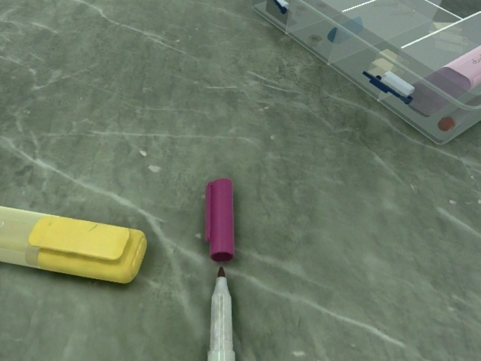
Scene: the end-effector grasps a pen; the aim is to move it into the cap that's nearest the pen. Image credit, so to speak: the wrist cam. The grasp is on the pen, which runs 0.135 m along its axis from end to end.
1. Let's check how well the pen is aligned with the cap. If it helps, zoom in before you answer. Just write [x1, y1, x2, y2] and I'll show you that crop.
[150, 220, 260, 330]
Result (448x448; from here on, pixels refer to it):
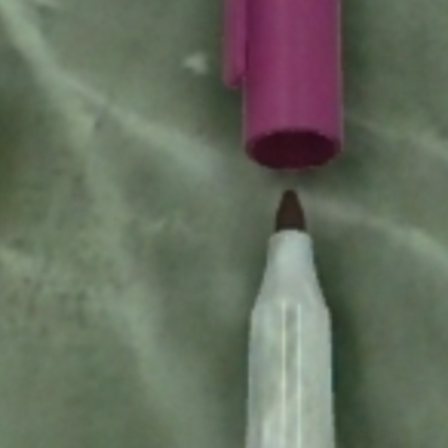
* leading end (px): (290, 190)
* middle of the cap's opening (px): (293, 149)
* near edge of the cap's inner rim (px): (293, 130)
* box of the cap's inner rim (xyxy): [250, 130, 335, 168]
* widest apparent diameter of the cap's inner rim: 85 px
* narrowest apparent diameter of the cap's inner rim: 38 px
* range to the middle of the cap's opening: 16.6 cm
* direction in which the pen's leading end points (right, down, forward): [-0.03, -0.76, 0.65]
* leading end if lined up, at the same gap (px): (294, 196)
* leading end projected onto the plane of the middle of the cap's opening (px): (289, 143)

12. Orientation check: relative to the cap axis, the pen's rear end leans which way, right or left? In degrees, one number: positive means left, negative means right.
1

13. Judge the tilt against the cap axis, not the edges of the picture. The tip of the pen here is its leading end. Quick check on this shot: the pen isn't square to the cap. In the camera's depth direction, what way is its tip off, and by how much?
Away from the camera, 3°

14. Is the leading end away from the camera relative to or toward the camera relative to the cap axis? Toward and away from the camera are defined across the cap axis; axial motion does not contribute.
toward
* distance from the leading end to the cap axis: 1.6 mm
